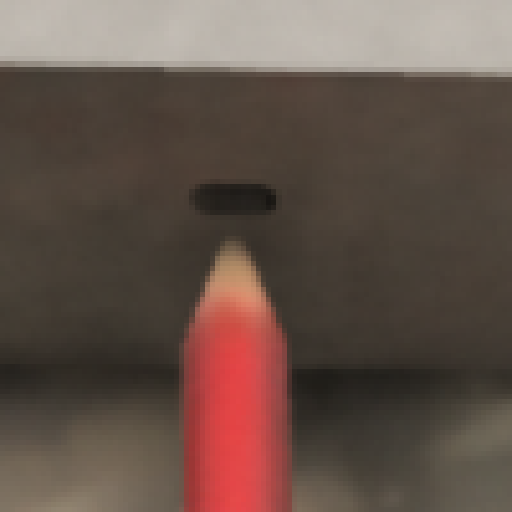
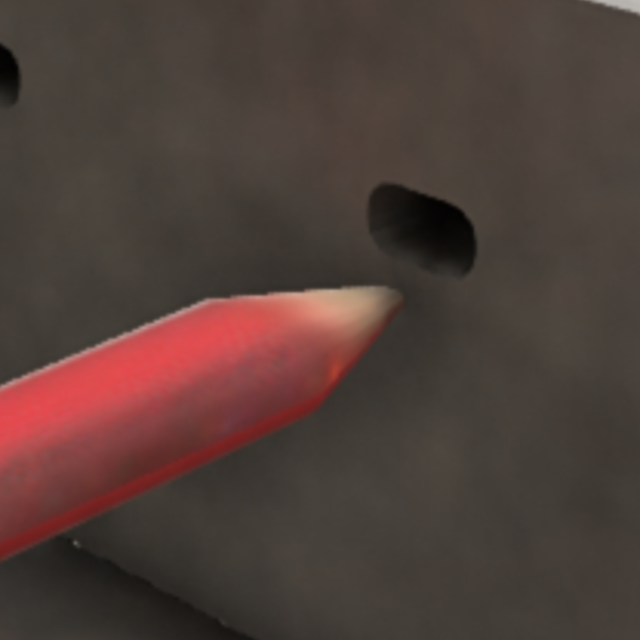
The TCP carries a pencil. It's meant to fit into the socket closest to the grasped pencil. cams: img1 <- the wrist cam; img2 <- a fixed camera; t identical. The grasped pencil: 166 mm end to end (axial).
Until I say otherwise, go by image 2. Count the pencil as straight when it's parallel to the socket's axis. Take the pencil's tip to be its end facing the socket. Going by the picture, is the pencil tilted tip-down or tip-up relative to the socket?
tip-up
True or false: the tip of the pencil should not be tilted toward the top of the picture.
True
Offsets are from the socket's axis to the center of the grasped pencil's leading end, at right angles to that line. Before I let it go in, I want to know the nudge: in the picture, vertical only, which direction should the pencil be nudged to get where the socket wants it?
Up
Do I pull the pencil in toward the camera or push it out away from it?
Pull it in toward the camera, 2.5 mm.
